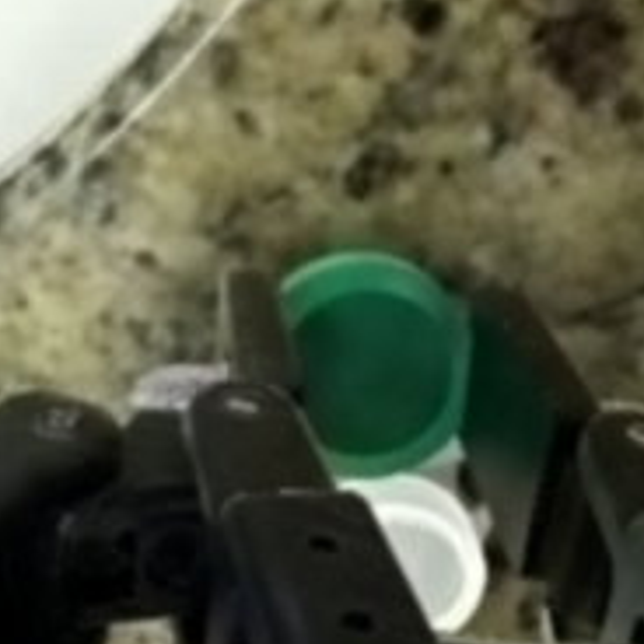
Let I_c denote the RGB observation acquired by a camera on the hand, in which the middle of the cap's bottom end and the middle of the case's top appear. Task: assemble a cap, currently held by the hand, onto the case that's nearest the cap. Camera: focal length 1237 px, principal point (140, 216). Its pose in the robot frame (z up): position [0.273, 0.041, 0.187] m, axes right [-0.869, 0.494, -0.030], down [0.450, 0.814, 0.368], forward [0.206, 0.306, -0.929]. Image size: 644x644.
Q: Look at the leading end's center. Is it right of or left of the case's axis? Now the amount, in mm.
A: 7.3 mm left
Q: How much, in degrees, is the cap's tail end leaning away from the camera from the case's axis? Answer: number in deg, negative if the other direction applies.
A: -12
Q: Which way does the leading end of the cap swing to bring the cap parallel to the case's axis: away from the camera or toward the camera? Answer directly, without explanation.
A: toward
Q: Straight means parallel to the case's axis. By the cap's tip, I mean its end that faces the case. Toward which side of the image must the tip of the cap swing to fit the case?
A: Right
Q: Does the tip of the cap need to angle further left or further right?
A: Further right
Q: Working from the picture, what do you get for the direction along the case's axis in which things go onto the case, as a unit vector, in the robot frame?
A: [0.00, 0.00, -1.00]
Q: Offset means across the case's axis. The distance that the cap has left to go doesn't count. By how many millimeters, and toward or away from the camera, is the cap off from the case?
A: 18.6 mm toward the camera.
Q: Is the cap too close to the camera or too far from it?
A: Too close
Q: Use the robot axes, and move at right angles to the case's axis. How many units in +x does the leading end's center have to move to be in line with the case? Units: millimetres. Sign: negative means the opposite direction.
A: -4.0
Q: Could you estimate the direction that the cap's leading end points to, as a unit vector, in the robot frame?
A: [0.13, 0.18, -0.97]
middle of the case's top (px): (421, 401)
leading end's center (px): (355, 356)
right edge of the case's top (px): (505, 377)
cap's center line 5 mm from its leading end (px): (361, 366)
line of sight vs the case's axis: 32°
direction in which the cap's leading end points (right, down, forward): [0.01, -0.15, 0.99]
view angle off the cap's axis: 18°
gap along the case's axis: 13.5 mm
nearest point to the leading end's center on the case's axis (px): (438, 448)
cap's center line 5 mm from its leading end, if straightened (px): (359, 373)
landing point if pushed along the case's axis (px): (343, 315)
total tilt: 13°
